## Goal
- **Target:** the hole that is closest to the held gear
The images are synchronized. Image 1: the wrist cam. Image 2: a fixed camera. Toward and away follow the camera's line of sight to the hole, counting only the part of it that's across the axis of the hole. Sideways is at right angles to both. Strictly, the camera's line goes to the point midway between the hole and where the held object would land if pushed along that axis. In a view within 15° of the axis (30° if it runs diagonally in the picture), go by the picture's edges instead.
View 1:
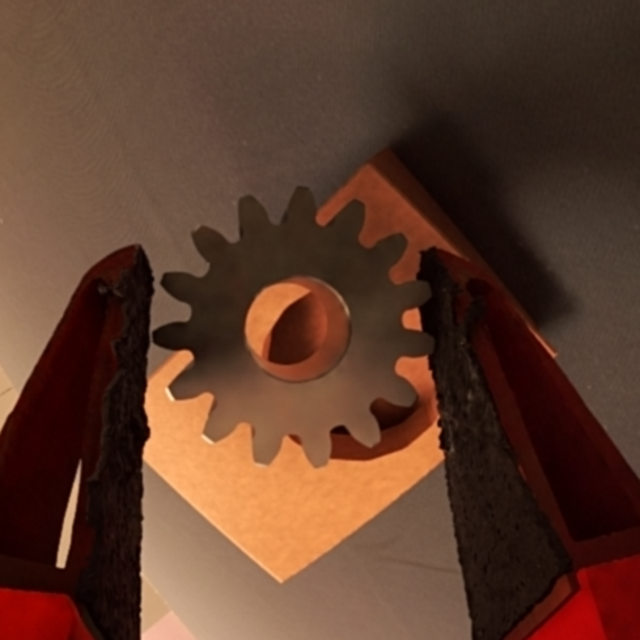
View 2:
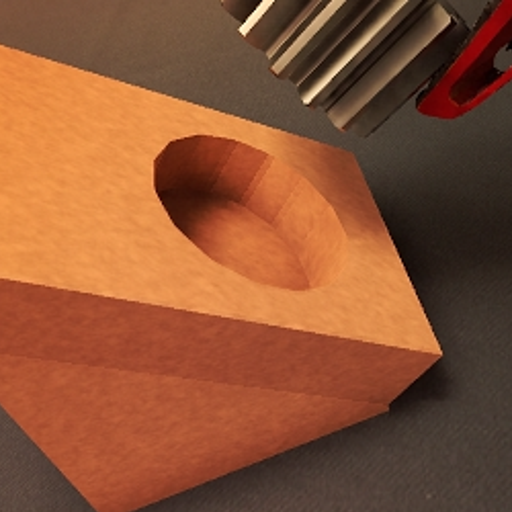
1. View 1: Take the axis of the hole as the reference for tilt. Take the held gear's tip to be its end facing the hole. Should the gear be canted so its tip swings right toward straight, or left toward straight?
Right

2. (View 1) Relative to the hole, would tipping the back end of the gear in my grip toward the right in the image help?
No

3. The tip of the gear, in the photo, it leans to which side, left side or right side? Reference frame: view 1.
left

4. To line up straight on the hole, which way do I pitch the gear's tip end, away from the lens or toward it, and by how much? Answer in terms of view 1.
Toward the lens, 13.6°

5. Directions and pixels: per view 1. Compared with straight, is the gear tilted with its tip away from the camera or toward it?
It's tilted with its tip away from the camera.

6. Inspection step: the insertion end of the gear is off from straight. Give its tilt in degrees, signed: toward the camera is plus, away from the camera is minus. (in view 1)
-13.6°

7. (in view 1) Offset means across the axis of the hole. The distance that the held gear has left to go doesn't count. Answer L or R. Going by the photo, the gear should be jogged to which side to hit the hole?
R

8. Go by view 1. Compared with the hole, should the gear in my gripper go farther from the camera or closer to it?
It should go farther from the camera.
